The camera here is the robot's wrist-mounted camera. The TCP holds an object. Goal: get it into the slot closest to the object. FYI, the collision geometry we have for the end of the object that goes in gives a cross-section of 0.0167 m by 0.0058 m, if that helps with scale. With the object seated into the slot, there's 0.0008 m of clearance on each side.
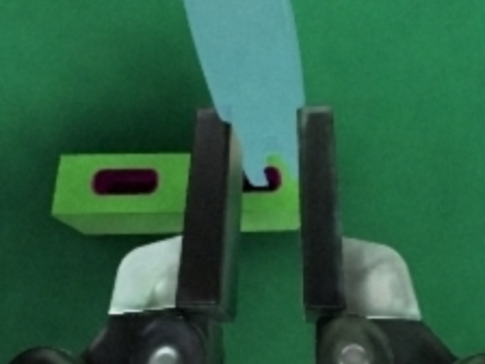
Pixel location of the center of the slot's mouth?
(248, 179)
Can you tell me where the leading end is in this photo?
(277, 172)
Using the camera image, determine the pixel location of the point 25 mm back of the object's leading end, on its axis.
(271, 146)
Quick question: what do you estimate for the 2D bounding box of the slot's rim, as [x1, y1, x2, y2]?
[218, 167, 278, 191]
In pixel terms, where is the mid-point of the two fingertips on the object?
(267, 124)
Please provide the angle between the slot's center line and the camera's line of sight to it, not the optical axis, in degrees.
14°
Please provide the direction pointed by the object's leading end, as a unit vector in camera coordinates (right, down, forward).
[0.07, 0.44, 0.89]
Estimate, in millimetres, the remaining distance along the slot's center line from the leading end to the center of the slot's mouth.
Unclear from nearly end-on: probably 0 to 15 mm. A look from the side would help.
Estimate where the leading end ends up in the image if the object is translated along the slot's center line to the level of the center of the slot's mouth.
(275, 181)
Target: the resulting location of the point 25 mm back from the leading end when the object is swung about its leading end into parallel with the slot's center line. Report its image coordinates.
(280, 144)
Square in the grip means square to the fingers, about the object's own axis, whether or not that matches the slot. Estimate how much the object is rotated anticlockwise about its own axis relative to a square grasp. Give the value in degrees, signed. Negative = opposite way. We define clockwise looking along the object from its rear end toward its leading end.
12
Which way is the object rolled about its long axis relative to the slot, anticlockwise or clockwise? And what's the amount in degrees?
anticlockwise, 11°
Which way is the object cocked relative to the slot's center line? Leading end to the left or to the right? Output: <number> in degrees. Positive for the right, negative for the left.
5
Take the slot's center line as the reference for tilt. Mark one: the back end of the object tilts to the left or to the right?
left
